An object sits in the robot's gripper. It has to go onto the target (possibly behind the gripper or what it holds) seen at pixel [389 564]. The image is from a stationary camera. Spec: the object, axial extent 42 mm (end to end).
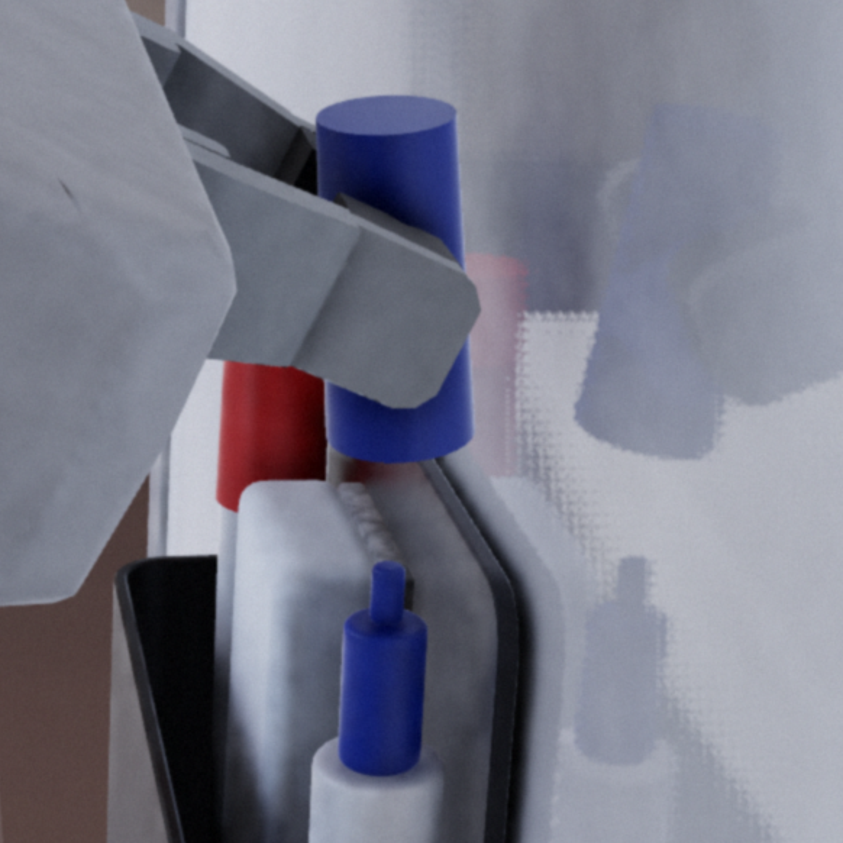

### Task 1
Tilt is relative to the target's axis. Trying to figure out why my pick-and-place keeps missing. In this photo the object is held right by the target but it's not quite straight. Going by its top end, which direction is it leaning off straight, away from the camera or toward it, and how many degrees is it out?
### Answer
Toward the camera, 5°
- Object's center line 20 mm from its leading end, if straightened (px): (410, 279)
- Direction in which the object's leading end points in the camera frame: [0.03, 0.93, 0.37]
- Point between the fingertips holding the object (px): (424, 291)
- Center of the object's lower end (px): (400, 431)

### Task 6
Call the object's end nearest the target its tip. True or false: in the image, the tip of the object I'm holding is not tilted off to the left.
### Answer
True

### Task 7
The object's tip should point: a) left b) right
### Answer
a
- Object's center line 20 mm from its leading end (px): (394, 284)
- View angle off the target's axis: 68 deg
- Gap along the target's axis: 0.0181 m

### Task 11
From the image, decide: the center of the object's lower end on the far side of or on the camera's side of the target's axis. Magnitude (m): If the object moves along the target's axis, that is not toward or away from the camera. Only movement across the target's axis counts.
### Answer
0.0004 m to the far side
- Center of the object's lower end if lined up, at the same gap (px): (397, 432)
